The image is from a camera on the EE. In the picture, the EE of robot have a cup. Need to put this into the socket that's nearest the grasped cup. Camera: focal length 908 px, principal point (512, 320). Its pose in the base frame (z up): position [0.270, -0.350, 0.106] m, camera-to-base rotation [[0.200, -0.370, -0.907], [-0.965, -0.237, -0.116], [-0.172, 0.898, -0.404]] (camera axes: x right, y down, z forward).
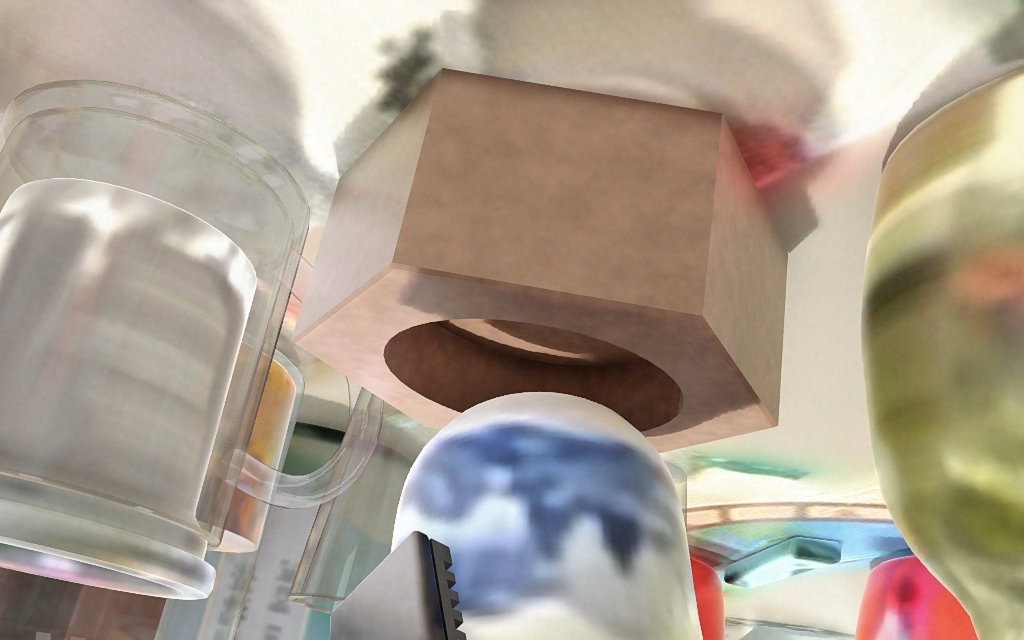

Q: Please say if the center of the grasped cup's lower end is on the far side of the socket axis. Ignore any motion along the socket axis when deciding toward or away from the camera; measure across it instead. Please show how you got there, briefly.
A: Leading end at (539, 443), socket at (531, 385)
Gap along the axis ≈ 8.1 mm
Pushed straight in, it lands at (544, 409)
Its miss has a component of 21.3 px to the far side
Scale that way ≈ 1.55 px/mm
Offset = 21.3 / 1.55 = 13.7 mm
=> Yes

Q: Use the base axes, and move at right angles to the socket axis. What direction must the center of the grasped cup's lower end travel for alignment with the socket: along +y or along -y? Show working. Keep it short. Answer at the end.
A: Move right ≈ -3.7 mm, along [0.17, -0.98, 0.00]
Move to the far side ≈ -13.7 mm, along [-0.98, -0.17, 0.00]
y: -3.7 × -0.98 + -13.7 × -0.17 = 6.0 mm
=> +y

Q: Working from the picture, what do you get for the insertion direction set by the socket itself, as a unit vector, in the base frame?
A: [0.00, 0.00, -1.00]

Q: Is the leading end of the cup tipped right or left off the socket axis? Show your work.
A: Leading end at (539, 443)
30 mm back along its center line: (539, 574)
If it were straight, that would be at (515, 584)
The difference has a component of 21.1 px right
At about 5.02 px/mm, that's 21.1 / 5.02 = 4.2 mm
Its rear end leans asin(4.2 / 30) = 8° that way, so its leading end points left
=> Left

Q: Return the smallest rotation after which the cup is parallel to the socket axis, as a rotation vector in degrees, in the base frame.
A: [-5, -18, 0]

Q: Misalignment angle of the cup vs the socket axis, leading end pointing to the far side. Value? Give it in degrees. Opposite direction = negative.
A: 17

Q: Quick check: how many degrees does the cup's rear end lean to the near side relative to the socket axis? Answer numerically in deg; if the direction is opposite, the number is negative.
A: 17

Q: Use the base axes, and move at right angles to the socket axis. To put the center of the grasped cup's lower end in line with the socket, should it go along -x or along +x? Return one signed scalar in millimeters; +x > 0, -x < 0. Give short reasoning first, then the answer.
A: Move right ≈ -3.7 mm, along [0.17, -0.98, 0.00]
Move to the far side ≈ -13.7 mm, along [-0.98, -0.17, 0.00]
x: -3.7 × 0.17 + -13.7 × -0.98 = 12.8 mm
=> 12.8
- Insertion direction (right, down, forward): [0.17, -0.90, 0.40]
